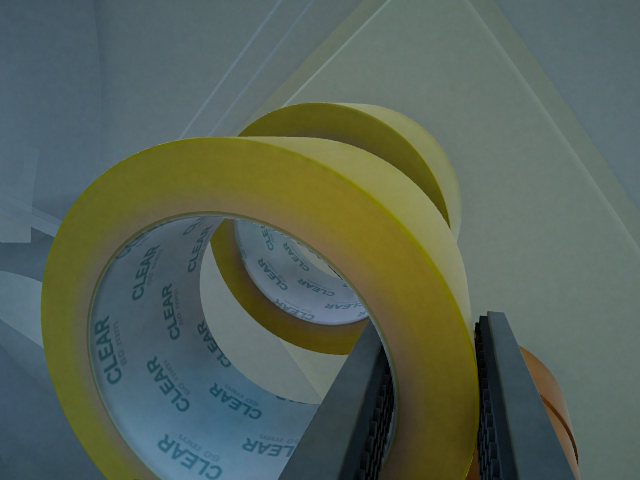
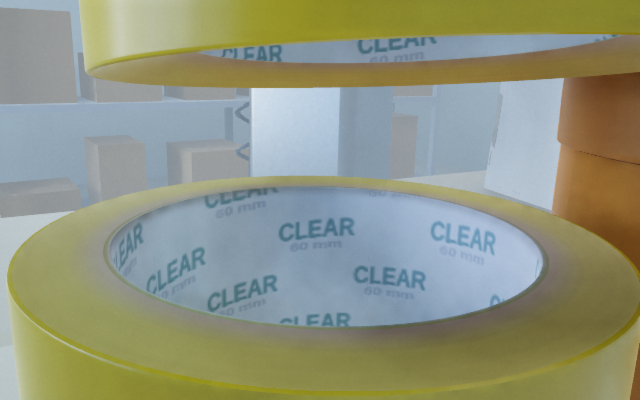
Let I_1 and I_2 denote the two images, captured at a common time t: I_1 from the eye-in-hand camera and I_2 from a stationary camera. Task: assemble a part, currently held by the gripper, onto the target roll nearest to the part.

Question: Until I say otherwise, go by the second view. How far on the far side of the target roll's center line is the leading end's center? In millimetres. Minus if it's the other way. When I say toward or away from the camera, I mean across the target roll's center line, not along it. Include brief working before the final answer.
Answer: The second view: leading end at (398, 74), target roll at (325, 232)
The first view: leading end at (304, 296), target roll at (315, 239)
Let g be the gap along the axis, d the offset away from the second view's camera, and s the offset to the right in the second view
s ≈ 13.6 mm
In the second view it looks 32.7 mm out along the axis: 0.95 g + 0.3 d - 0.02 s = 32.7
In the first view it looks 16.6 mm out along the axis: 0.47 g - 0.73 d + 0.5 s = 16.6
Solving: g = 32.4 mm, d = 7.4 mm
So: 7.4
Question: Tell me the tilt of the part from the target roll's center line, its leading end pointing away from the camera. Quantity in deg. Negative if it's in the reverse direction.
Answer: -5
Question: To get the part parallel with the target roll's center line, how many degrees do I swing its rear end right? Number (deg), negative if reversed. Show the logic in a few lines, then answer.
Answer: Leading end at (398, 74)
10 mm back along its center line: (398, 23)
If it were straight, that would be at (401, 23)
The difference has a component of 2.7 px left
At about 5.0 px/mm, that's 2.7 / 5.0 = 0.5 mm
Its rear end leans asin(0.5 / 10) = 3° that way, so its leading end points right
So: 3
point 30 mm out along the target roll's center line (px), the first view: (286, 260)
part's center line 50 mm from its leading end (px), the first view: (245, 361)
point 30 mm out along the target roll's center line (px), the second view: (329, 85)
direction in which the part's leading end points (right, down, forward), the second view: [0.02, 0.99, 0.15]
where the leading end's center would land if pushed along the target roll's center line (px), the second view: (390, 225)
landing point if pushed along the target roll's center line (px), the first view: (333, 268)
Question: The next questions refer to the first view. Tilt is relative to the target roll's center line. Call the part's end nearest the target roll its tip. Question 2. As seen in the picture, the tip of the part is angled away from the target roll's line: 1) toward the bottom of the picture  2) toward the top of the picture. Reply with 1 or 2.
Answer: 1
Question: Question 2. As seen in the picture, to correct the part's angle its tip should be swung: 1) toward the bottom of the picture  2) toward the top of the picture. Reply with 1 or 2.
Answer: 2
